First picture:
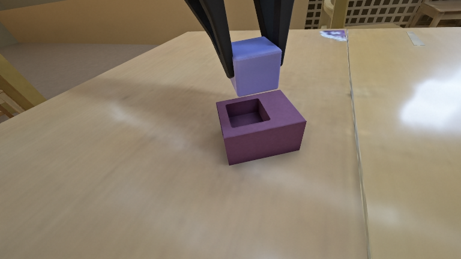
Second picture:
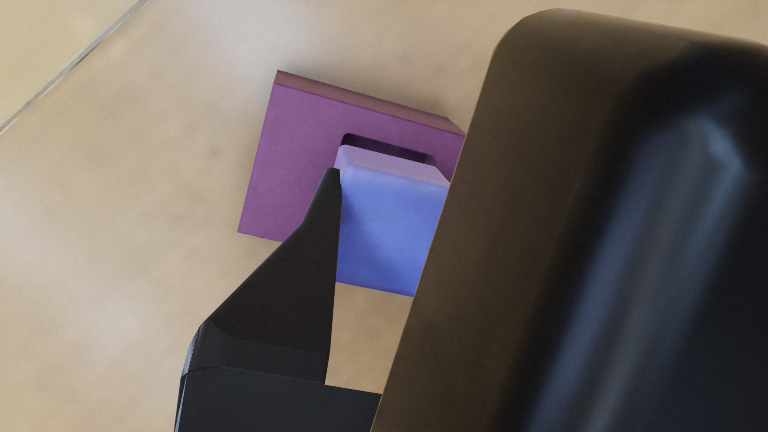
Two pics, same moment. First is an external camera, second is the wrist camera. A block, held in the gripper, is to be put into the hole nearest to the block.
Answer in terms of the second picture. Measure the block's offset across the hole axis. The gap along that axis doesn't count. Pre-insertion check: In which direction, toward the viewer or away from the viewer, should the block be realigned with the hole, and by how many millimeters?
Away from the viewer, 5.8 mm
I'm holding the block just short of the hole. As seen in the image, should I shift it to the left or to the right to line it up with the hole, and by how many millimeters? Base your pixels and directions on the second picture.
To the right, 1.8 mm
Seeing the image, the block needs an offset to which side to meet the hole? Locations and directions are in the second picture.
The right
